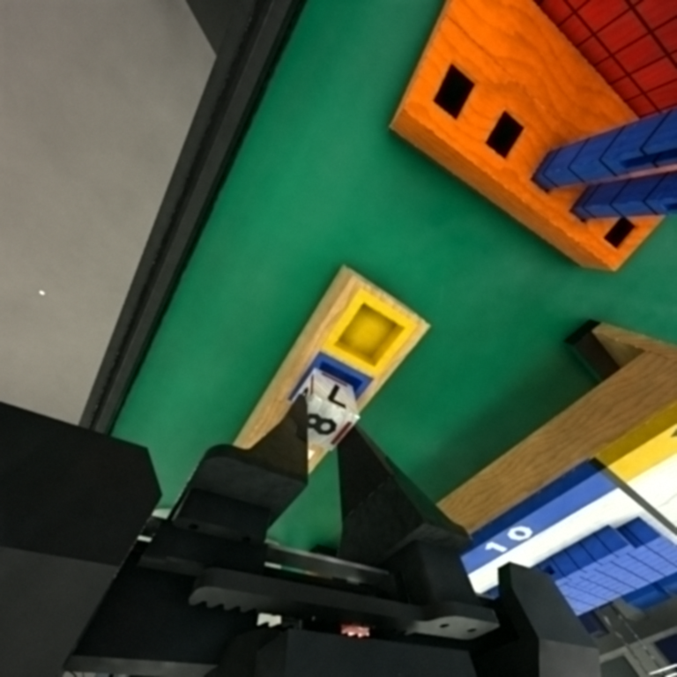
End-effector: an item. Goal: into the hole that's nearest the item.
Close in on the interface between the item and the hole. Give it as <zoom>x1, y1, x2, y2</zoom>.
<zoom>270, 310, 420, 460</zoom>
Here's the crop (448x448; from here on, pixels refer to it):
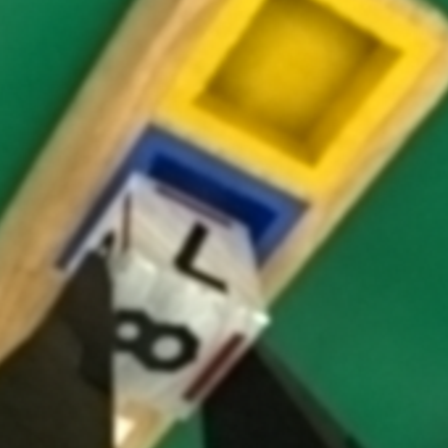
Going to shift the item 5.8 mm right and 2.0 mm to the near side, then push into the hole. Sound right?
Yes. It's already straight, so go ahead.
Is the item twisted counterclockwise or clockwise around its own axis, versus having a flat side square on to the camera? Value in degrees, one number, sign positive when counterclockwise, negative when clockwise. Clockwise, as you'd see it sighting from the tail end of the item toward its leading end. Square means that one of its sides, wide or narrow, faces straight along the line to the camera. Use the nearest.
-33.1
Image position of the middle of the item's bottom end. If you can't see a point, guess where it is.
(157, 247)
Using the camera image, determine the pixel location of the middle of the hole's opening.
(182, 235)
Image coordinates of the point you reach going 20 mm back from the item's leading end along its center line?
(159, 308)
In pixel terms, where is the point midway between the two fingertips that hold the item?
(160, 292)
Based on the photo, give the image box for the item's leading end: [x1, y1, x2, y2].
[67, 170, 247, 316]
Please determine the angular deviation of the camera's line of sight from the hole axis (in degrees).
37.4°
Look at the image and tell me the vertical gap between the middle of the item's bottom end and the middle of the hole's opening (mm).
1.0 mm
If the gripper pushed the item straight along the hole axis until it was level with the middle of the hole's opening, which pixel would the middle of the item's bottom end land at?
(157, 244)
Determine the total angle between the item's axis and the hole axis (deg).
1.1°
